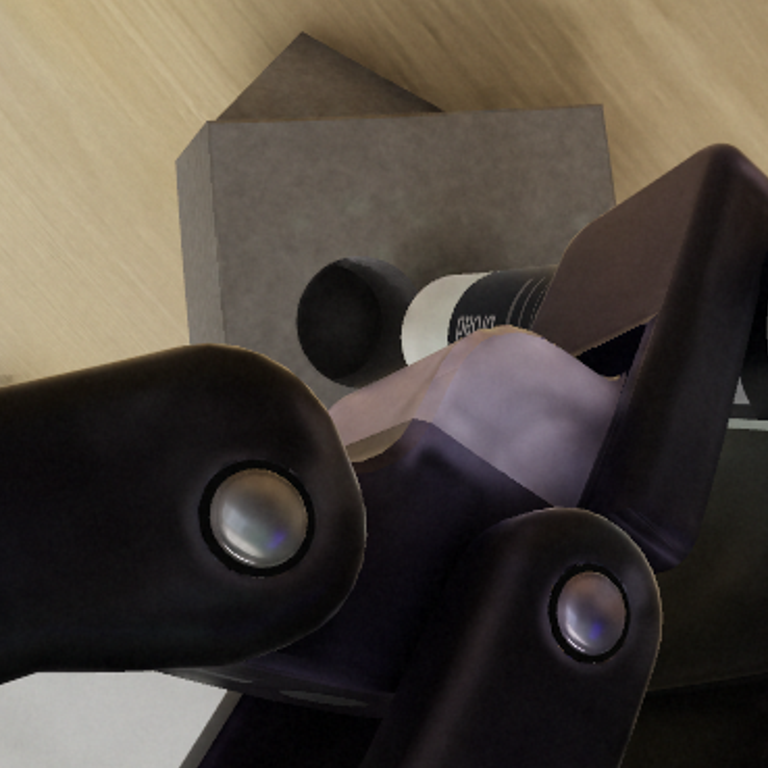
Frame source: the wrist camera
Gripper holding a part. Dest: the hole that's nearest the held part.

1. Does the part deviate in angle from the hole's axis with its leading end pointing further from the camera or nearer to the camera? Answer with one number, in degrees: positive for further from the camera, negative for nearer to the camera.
0

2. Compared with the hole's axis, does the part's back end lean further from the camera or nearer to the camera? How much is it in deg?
0°

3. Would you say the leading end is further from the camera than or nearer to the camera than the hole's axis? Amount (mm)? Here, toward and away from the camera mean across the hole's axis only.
13.1 mm further

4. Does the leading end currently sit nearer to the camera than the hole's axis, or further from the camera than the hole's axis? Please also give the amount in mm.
13.1 mm further
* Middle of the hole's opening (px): [362, 322]
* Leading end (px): [461, 337]
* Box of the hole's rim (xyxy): [296, 256, 426, 388]
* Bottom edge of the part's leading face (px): [460, 400]
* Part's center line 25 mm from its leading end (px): [536, 337]
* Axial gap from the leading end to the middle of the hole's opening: 5.3 mm
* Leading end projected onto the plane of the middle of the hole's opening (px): [447, 336]
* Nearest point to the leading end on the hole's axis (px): [373, 322]
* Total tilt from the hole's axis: 0°
